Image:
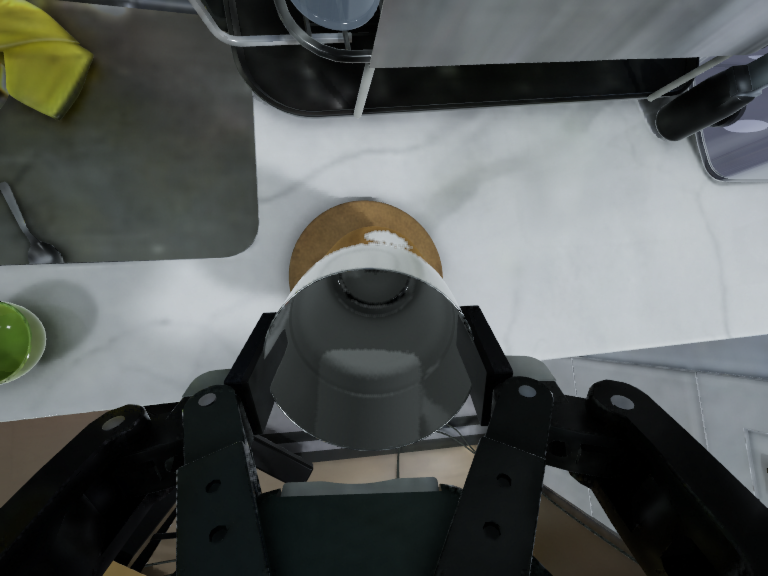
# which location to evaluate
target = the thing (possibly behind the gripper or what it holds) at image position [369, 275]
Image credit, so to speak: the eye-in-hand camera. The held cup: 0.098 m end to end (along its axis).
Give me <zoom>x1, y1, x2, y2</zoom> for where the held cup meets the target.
<zoom>200, 0, 620, 420</zoom>
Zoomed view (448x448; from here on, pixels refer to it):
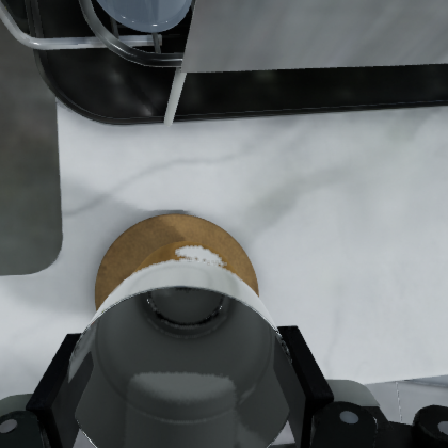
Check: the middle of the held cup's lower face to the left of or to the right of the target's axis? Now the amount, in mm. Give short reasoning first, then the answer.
Leading end at (186, 289), target at (181, 293)
Gap along the axis ≈ 18.6 mm
Pushed straight on, it lands at (181, 294)
Its miss has a component of 0.2 px left
Scale that way ≈ 1.66 px/mm
Offset = 0.2 / 1.66 = 0.1 mm
Final answer: 0.1 mm left
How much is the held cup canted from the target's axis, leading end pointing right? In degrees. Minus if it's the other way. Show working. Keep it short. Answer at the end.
Leading end at (186, 289)
50 mm back along its center line: (184, 327)
If it were straight, that would be at (208, 271)
The difference has a component of 20.1 px left
At about 2.35 px/mm, that's 20.1 / 2.35 = 8.6 mm
Its tail end leans asin(8.6 / 50) = 10° that way, so its leading end points right
Final answer: 10
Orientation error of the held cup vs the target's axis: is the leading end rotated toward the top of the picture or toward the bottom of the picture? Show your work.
Leading end at (186, 289)
50 mm back along its center line: (184, 327)
If it were straight, that would be at (208, 271)
The difference has a component of 54.8 px toward the bottom of the picture
At about 2.38 px/mm, that's 54.8 / 2.38 = 23.0 mm
Its tail end leans asin(23.0 / 50) = 27° that way, so its leading end points toward the top of the picture
Final answer: Up
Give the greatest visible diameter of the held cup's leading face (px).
87
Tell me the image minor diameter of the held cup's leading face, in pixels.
82
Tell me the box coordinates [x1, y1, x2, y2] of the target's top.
[95, 213, 259, 378]
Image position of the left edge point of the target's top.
(94, 291)
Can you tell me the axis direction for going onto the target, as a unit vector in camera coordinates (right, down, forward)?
[-0.20, 0.11, 0.97]
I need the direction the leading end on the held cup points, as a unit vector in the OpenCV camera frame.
[-0.01, -0.36, 0.93]
